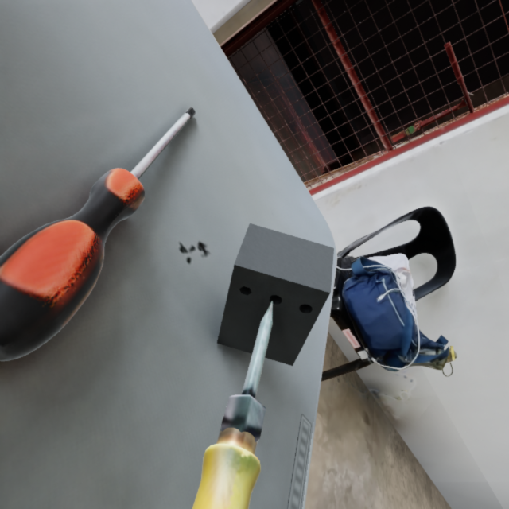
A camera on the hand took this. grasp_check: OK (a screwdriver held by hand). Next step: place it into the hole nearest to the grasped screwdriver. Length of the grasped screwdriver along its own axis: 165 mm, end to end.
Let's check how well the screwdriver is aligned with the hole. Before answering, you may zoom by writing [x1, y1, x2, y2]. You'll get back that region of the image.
[230, 260, 330, 360]
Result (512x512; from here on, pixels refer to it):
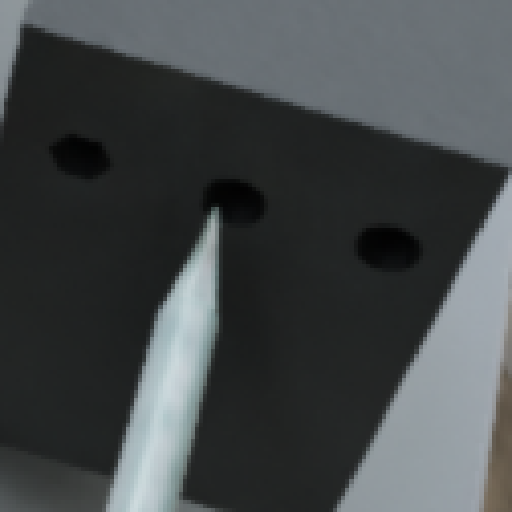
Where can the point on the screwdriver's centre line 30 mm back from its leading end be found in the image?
(153, 462)
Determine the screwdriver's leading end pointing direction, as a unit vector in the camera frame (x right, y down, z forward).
[0.21, -0.58, 0.79]
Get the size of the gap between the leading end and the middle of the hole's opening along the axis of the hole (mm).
3 mm
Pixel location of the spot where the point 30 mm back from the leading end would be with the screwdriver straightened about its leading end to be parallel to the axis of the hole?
(151, 480)
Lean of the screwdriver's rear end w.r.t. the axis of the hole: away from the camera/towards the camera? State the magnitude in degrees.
towards, 5°
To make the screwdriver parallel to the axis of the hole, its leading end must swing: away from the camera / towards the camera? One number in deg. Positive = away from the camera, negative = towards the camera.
-5
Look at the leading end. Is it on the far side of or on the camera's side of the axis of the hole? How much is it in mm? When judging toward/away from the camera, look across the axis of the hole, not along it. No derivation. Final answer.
0 mm
